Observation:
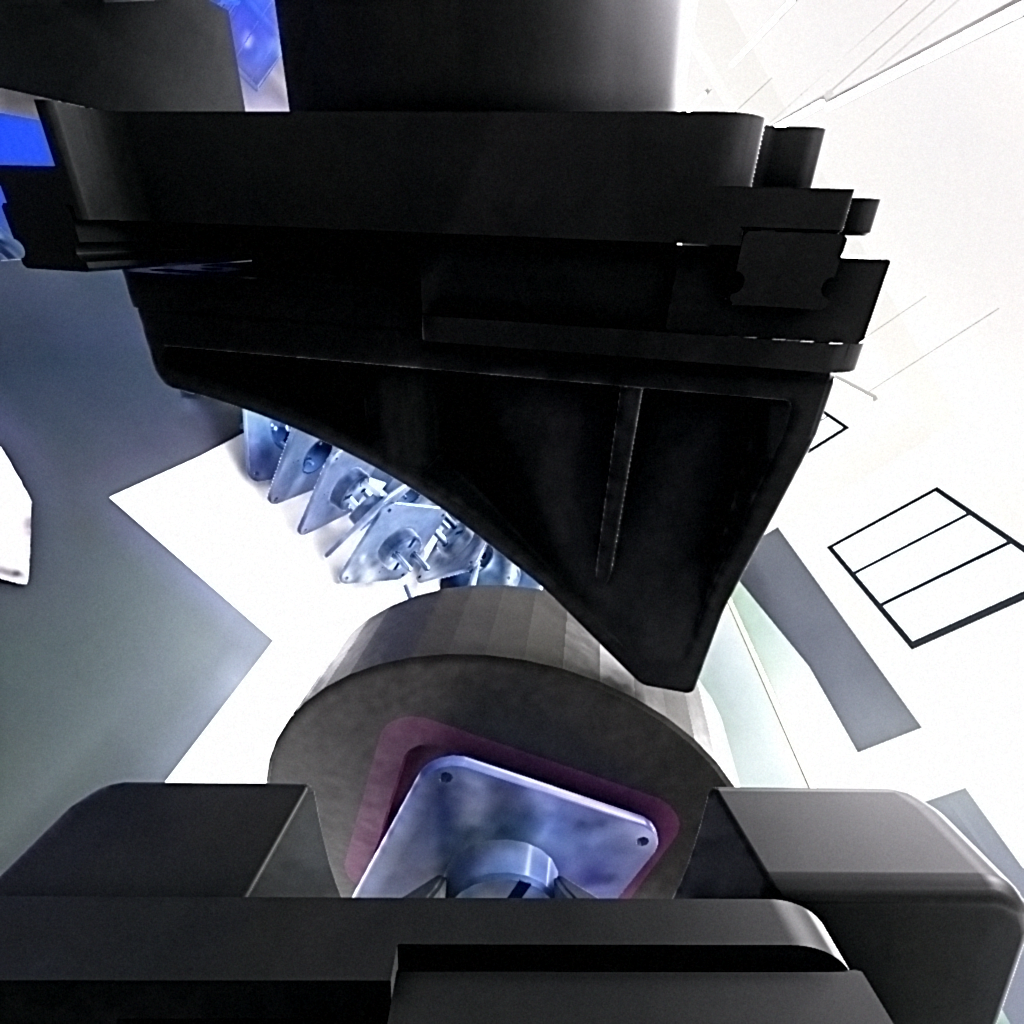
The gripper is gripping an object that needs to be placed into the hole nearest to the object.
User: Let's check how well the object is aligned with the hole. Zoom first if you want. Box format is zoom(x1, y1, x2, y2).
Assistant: zoom(180, 474, 730, 1024)
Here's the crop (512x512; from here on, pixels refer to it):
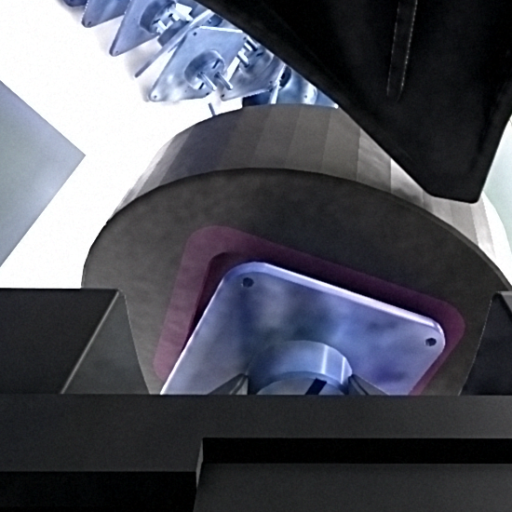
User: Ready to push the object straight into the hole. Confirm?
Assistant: Not yet. Swing the object's tail end 9 degrees to the left and 4 degrees further from the camera, pivoting on its leading end. Turn it 8 degrees anticlockwise, as seen from its tail end. Shift the object 2.1 mm to the left and 8.8 mm further from the camera. Then slide it straight in.
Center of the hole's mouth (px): (294, 350)
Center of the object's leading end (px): (298, 366)
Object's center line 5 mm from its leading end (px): (298, 384)
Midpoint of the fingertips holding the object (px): (293, 389)
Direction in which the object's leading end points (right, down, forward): [-0.03, -0.36, 0.93]
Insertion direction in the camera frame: [0.14, -0.41, 0.90]
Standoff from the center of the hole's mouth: 9.8 mm
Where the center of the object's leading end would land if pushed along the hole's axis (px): (303, 334)
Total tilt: 10 degrees
